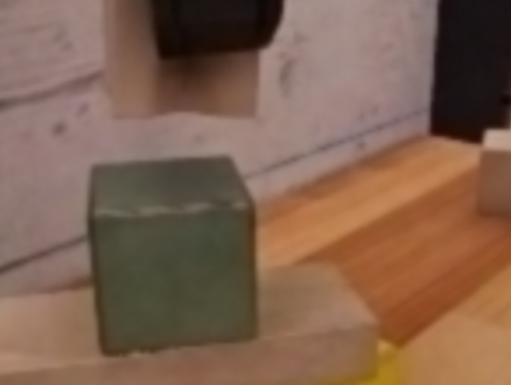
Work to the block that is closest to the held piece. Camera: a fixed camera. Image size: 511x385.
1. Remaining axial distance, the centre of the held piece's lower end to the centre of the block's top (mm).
15 mm

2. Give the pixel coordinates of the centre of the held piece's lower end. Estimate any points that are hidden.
(176, 102)

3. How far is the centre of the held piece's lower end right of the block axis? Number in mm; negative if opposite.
3

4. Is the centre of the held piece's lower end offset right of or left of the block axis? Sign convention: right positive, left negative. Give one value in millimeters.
3

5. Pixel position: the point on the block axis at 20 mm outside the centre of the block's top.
(160, 75)

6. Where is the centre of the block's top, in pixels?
(166, 180)

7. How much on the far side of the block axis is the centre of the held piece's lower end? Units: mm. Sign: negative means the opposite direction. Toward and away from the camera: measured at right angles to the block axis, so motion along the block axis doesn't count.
-2

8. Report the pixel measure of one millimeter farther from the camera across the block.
1.7

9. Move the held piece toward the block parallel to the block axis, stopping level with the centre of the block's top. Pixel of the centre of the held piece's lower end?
(180, 182)

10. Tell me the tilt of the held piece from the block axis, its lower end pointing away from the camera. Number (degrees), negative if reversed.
-1

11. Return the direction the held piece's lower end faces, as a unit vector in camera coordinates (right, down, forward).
[-0.03, 0.94, 0.34]

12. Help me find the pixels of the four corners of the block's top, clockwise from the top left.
(88, 162), (232, 152), (257, 200), (84, 213)

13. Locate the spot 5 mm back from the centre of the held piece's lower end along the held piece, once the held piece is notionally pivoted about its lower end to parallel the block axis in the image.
(174, 75)
